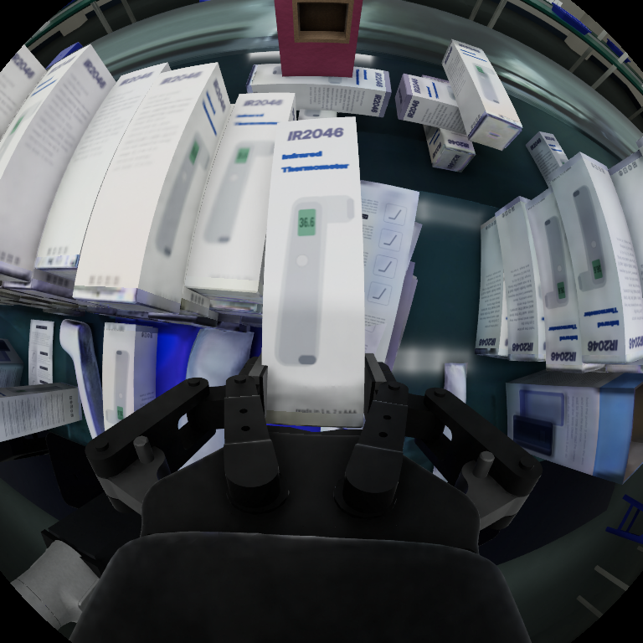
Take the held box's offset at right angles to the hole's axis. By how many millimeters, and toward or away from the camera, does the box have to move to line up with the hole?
15.8 mm toward the camera.
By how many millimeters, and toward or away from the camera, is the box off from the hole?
15.8 mm away from the camera.
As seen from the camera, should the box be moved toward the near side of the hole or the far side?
near
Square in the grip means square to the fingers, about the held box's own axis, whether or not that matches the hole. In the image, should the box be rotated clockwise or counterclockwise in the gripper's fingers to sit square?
clockwise
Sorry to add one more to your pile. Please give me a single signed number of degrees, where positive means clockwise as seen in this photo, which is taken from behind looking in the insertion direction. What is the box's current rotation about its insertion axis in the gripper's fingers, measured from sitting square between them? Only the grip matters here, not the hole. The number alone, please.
-6.7
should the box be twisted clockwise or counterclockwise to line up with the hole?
clockwise
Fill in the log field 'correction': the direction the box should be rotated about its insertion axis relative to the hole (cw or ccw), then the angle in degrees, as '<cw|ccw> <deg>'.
cw 7.6
